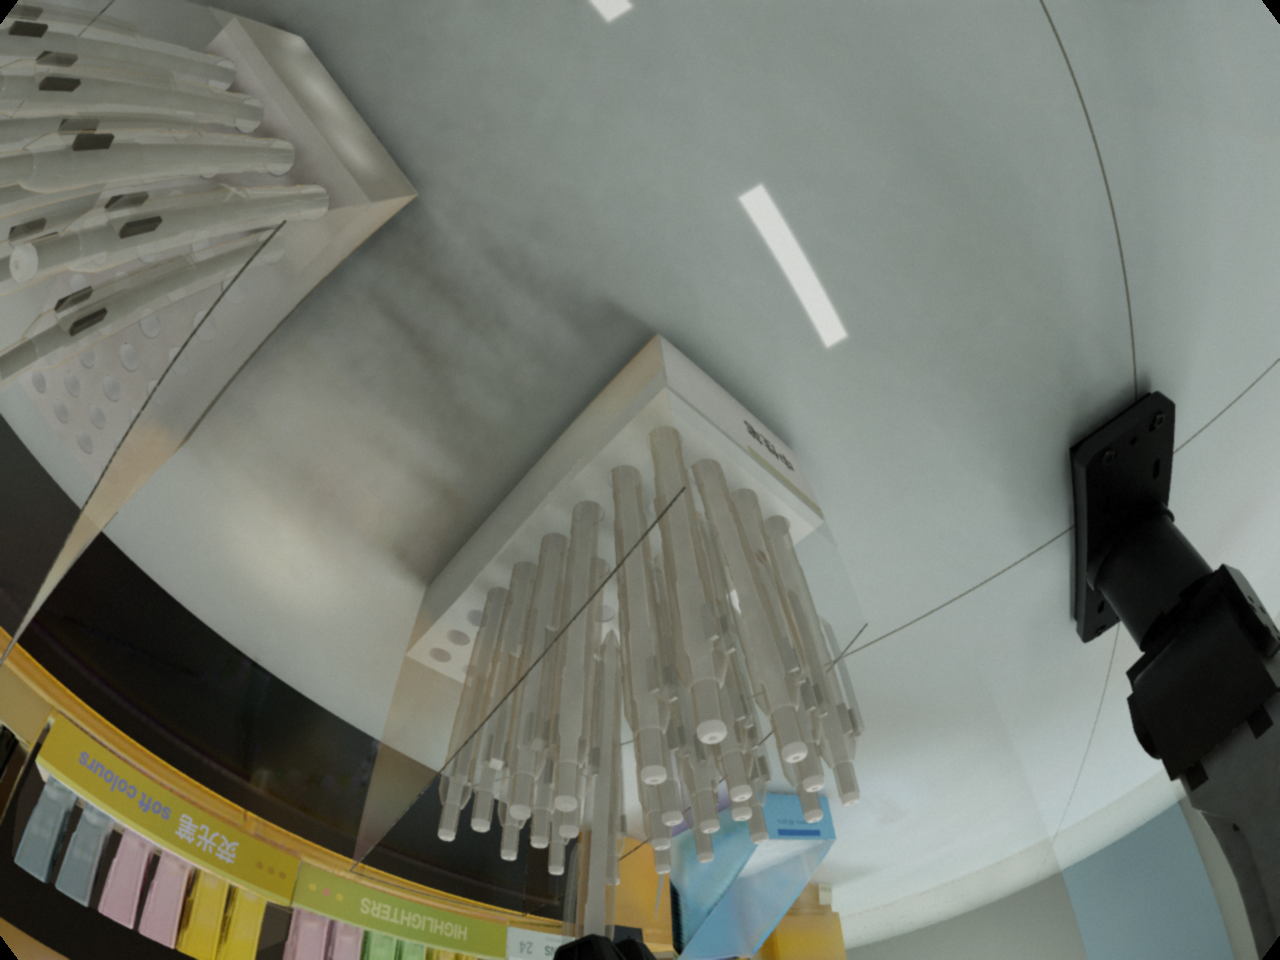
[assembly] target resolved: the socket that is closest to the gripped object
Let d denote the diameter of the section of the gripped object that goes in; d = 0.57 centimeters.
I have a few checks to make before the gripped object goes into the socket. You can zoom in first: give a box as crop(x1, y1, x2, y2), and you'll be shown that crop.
crop(530, 540, 690, 700)
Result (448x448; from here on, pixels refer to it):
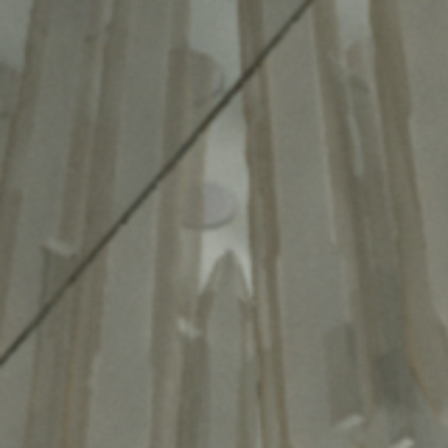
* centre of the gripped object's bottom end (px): (229, 250)
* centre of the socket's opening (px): (200, 206)
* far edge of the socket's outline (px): (199, 229)
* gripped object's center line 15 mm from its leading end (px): (223, 334)
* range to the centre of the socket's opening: 20.8 cm
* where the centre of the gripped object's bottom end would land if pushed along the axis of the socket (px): (230, 186)
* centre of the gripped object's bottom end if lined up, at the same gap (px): (197, 270)
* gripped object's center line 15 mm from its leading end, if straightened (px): (228, 344)
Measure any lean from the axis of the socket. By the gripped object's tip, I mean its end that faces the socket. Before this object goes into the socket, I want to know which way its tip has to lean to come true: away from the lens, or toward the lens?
Toward the lens
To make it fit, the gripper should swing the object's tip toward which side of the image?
Left
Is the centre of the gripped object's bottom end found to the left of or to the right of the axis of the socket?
right
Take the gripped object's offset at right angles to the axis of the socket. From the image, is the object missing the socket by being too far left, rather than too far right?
No
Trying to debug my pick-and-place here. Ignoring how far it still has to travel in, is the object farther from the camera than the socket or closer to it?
Closer
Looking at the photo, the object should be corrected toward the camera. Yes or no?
No
